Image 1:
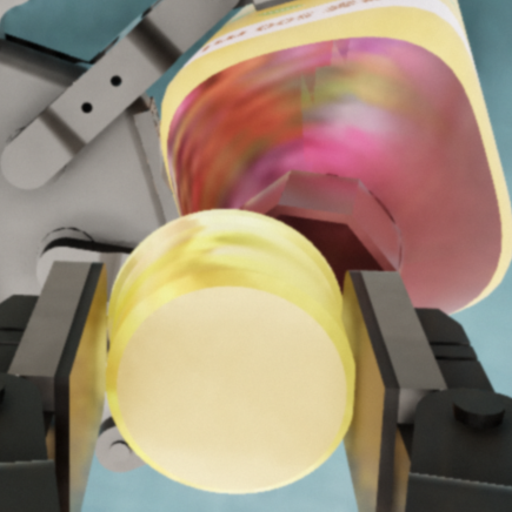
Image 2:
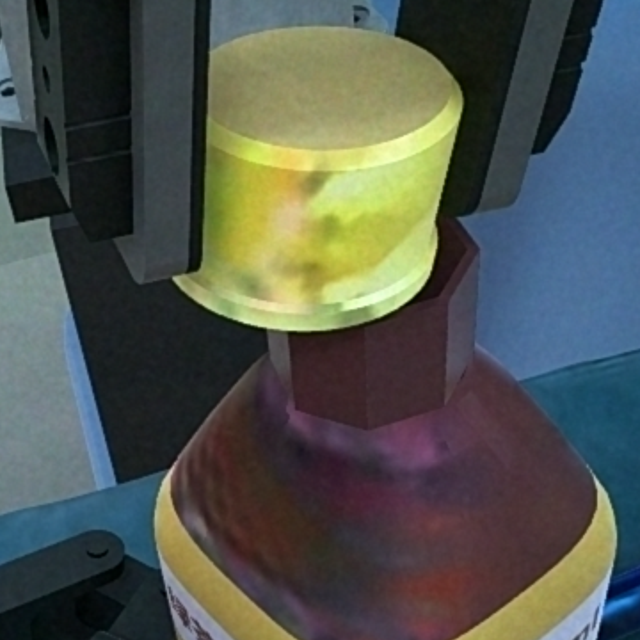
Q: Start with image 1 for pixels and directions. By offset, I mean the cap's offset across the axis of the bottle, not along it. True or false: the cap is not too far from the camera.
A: False
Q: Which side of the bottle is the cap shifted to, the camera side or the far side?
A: The far side, 4.6 mm.
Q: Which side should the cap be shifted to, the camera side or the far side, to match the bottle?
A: The camera side, 4.6 mm.
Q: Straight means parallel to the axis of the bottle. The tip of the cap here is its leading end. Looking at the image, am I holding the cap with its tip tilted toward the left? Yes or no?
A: Yes
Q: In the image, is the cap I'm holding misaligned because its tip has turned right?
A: No
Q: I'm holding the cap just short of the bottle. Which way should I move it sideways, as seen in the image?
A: Right.
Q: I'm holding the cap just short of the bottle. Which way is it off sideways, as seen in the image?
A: Left.
